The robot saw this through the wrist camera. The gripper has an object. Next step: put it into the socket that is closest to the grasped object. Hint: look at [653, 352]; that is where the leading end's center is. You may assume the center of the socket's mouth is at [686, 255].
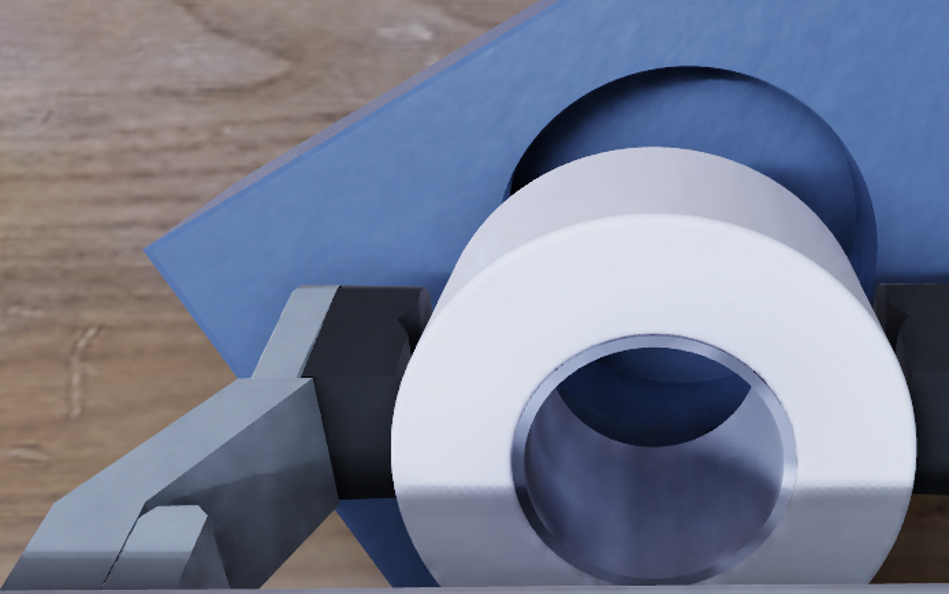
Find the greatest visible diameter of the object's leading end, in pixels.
429
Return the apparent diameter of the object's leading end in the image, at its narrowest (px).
391
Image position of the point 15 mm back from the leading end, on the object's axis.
[653, 415]
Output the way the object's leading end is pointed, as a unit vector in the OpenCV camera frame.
[0.00, -0.25, 0.97]
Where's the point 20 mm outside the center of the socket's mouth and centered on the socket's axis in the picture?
[693, 311]
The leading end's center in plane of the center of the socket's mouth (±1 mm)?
No
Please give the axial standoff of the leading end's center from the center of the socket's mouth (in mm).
19.5
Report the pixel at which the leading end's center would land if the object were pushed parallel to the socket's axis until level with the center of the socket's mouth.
[651, 292]
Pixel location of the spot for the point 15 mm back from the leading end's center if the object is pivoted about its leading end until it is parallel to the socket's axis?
[655, 411]
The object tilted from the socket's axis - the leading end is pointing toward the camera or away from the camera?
Toward
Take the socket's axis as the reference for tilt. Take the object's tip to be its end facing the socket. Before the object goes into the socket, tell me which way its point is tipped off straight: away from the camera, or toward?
Toward
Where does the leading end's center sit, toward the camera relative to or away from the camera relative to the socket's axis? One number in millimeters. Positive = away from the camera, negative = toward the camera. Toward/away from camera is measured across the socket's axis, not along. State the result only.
5.2
